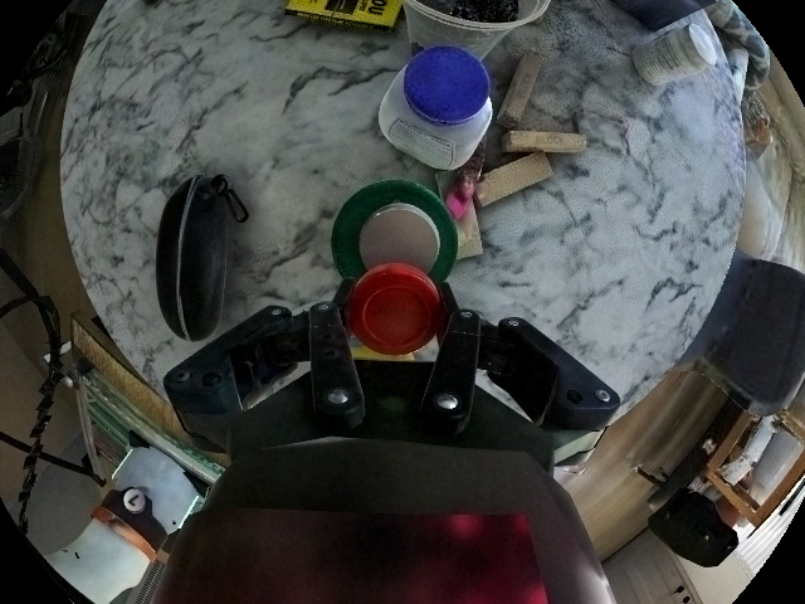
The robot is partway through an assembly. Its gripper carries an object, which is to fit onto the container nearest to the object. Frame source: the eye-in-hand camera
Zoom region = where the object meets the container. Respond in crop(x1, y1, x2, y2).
crop(300, 170, 550, 420)
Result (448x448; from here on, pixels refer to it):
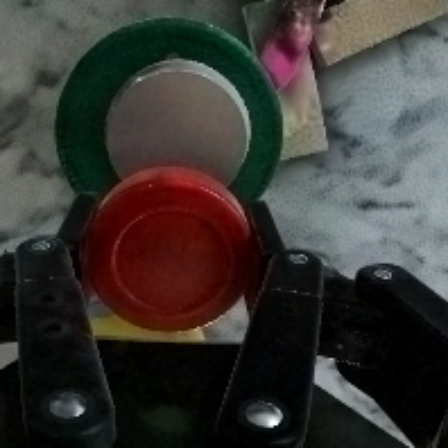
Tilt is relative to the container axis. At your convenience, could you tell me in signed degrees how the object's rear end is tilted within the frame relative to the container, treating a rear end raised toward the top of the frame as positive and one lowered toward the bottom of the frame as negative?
-5°
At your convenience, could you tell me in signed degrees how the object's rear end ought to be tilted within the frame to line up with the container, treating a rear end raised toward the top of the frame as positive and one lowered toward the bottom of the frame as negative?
+5°
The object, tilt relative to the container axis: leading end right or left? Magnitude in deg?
0 deg
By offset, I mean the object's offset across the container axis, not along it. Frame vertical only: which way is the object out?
Toward the bottom
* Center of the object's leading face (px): [170, 241]
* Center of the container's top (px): [176, 140]
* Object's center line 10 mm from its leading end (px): [169, 257]
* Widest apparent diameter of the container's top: 141 px
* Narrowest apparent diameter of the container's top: 136 px
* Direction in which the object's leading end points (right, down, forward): [0.00, -0.39, 0.92]
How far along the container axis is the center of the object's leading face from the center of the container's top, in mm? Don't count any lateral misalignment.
Hard to tell when looking along the axis: about 0 to 13 mm. A side view would settle it.
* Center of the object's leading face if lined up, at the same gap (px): [176, 145]
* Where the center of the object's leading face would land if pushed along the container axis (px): [170, 232]
